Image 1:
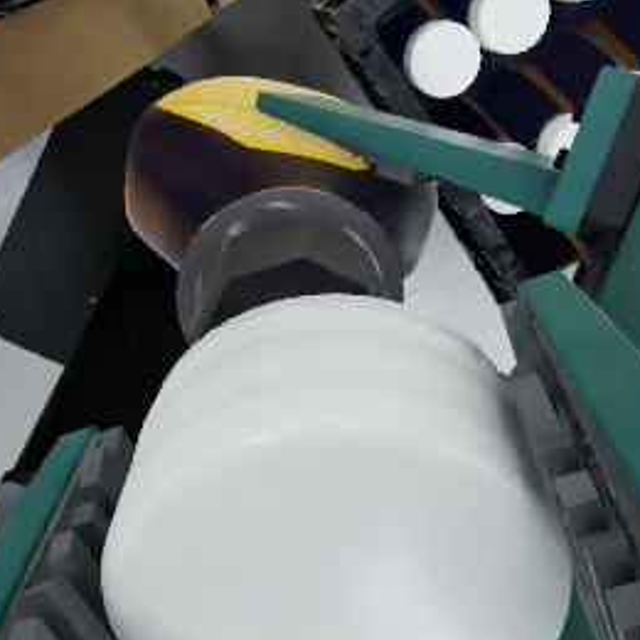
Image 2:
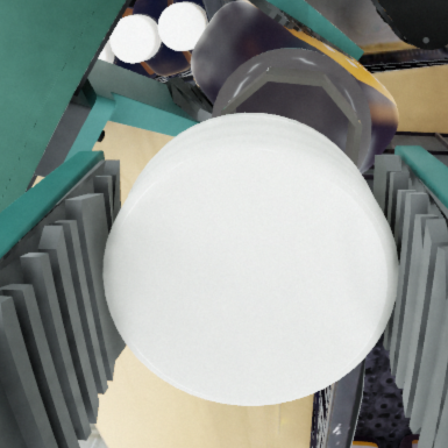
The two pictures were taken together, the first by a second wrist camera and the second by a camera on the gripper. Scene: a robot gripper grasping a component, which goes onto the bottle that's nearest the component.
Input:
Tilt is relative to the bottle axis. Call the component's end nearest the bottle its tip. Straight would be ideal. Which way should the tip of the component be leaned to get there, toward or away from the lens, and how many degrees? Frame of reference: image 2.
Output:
Toward the lens, 2°
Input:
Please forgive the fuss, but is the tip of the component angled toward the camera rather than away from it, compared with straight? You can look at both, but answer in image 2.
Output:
No
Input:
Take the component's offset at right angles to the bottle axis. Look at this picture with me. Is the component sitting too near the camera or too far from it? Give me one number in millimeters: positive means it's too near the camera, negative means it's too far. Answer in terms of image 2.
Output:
-5.5 mm
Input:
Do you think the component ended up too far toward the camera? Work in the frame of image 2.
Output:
No
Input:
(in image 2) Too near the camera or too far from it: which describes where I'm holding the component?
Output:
Too far from it.
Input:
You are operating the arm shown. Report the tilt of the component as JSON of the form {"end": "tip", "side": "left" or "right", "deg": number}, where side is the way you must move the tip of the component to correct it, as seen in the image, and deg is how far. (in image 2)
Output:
{"end": "tip", "side": "right", "deg": 6}
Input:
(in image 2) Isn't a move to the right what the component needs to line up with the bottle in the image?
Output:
Yes
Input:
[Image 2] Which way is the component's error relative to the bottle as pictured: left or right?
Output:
Left
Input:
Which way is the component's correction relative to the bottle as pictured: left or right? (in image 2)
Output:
Right
